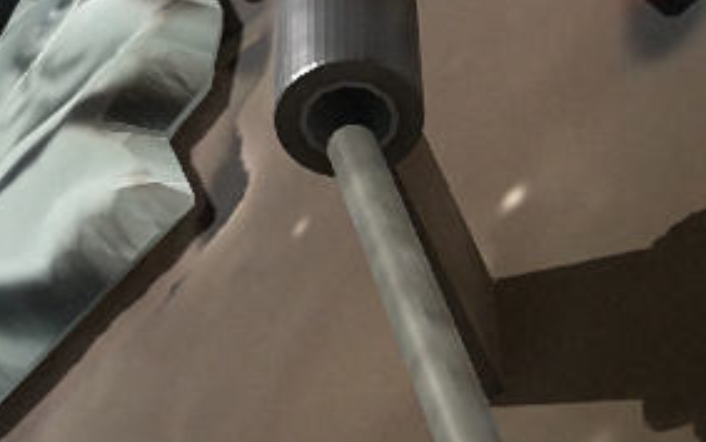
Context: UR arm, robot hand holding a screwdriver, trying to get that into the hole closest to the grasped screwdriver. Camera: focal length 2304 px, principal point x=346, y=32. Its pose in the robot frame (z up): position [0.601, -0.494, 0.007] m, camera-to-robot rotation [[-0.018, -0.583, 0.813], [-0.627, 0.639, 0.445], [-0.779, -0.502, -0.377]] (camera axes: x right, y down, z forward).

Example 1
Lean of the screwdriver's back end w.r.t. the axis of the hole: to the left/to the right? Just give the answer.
right
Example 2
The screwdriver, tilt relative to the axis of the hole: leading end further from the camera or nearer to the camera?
further
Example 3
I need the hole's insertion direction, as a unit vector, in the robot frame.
[1.00, 0.00, 0.00]
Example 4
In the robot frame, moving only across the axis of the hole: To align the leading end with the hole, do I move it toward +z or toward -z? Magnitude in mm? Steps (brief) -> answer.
Move to the right ≈ -0.2 mm, along [0.00, -0.65, -0.76]
Move further from the camera ≈ 0.2 mm, along [0.00, 0.76, -0.65]
z: -0.2 × -0.76 + 0.2 × -0.65 = 0.0 mm
Final answer: 0.0 mm
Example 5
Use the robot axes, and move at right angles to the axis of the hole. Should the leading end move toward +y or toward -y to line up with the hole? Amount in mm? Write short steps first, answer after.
Move to the right ≈ -0.2 mm, along [0.00, -0.65, -0.76]
Move further from the camera ≈ 0.2 mm, along [0.00, 0.76, -0.65]
y: -0.2 × -0.65 + 0.2 × 0.76 = 0.3 mm
Final answer: 0.3 mm +y
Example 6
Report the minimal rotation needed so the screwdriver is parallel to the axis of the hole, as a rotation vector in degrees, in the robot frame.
[0, -3, -16]
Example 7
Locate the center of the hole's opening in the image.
x=349, y=120
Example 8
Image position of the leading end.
x=352, y=147
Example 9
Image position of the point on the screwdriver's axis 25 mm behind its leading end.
x=395, y=256
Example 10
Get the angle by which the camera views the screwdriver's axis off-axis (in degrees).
26
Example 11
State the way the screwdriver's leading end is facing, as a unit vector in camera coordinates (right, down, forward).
[-0.16, -0.36, 0.92]
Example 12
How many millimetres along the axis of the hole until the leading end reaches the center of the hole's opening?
4.7 mm
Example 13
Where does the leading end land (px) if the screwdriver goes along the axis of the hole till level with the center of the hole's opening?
x=351, y=119
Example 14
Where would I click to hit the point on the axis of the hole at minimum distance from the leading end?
x=350, y=149
